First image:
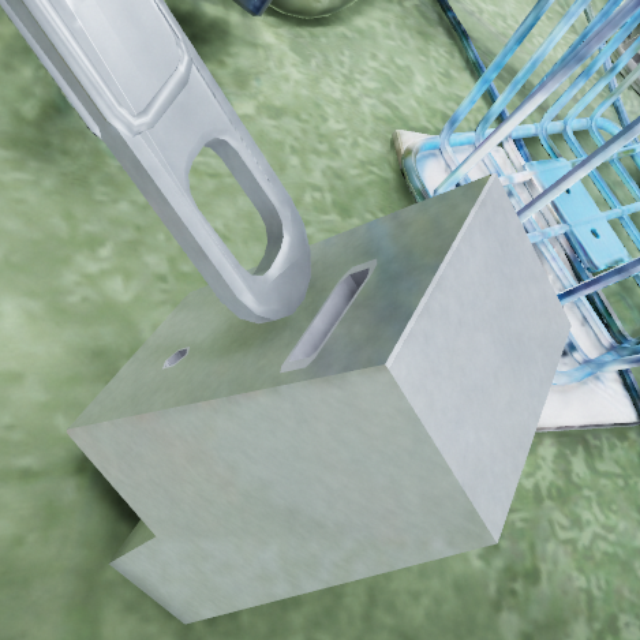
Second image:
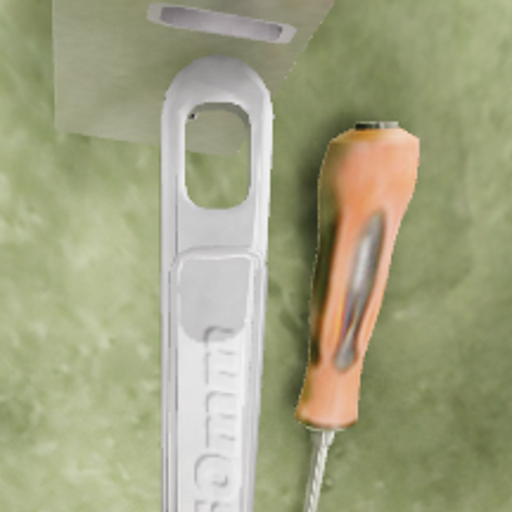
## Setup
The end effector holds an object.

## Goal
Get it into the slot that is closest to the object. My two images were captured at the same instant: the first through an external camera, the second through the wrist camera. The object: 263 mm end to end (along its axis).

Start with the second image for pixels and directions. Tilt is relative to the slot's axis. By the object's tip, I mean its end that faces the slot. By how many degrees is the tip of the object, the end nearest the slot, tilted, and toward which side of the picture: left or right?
7° to the left
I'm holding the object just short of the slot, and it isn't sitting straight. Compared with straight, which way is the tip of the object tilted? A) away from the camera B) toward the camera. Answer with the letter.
A
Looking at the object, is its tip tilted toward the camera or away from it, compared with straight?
away
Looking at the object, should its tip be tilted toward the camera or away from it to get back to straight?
toward
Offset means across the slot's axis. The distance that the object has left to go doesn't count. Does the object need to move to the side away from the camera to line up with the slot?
No
